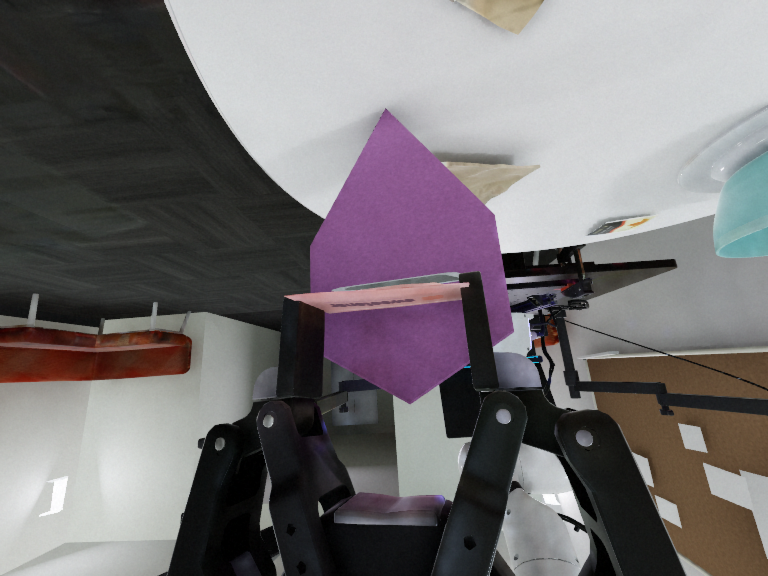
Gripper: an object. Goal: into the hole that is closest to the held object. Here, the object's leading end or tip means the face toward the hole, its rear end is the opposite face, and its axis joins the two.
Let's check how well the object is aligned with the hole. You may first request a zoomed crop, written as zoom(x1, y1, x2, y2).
zoom(330, 230, 580, 480)
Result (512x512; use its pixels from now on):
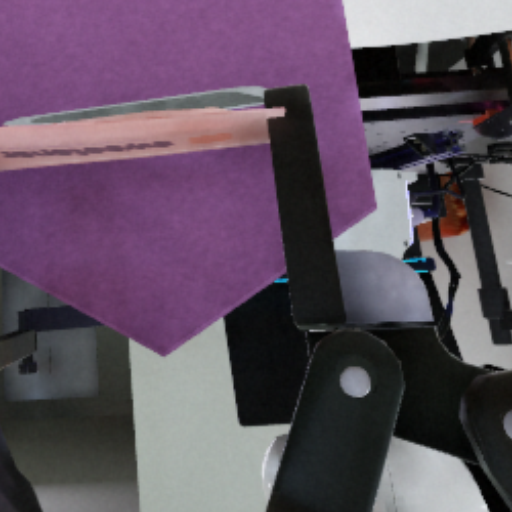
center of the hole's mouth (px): (143, 110)
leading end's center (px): (130, 157)
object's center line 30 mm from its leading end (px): (88, 126)
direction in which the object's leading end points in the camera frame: [0.27, 0.23, 0.94]
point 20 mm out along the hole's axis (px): (125, 91)
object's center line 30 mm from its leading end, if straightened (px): (89, 129)
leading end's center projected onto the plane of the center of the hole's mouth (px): (159, 177)
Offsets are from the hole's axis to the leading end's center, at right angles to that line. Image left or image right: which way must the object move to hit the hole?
Image left
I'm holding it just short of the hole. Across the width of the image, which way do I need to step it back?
To the left.
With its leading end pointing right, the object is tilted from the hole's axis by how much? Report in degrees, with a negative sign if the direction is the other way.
0
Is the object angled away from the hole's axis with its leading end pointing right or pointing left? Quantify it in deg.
0°
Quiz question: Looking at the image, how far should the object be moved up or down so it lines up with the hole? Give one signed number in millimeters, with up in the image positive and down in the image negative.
+17.9 mm
